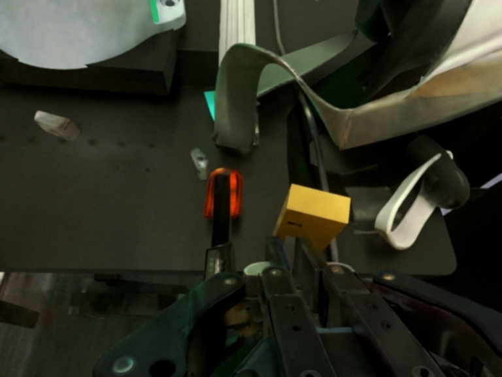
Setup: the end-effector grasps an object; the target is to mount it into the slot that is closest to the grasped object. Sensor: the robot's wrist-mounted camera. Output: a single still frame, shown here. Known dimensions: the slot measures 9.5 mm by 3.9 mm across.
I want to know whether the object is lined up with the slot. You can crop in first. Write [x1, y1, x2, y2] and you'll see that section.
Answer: [220, 180, 330, 290]
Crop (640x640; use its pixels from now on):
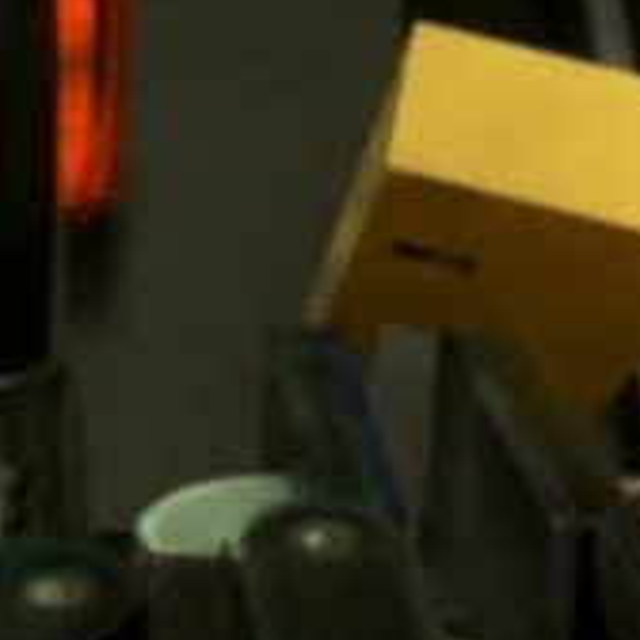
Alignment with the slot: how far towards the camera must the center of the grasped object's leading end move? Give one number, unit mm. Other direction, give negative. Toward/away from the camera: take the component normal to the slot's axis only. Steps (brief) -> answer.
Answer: Leading end at (417, 329), slot at (434, 257)
Gap along the axis ≈ 15.6 mm
Pushed straight in, it lands at (444, 184)
Its miss has a component of 72.9 px towards the camera
Scale that way ≈ 4.14 px/mm
Offset = 72.9 / 4.14 = 17.6 mm
Answer: -17.6
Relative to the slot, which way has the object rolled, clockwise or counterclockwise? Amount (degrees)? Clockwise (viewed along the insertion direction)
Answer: Clockwise, 2°
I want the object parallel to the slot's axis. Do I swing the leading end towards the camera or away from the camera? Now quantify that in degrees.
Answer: Away, 16°
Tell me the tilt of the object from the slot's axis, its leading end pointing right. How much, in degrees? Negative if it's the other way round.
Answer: 1
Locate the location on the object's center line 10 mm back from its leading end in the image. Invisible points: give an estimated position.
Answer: (396, 434)
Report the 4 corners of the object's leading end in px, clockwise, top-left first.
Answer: (375, 320), (378, 319), (460, 338), (455, 339)
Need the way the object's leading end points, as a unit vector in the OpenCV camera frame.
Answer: [0.22, -0.95, 0.21]
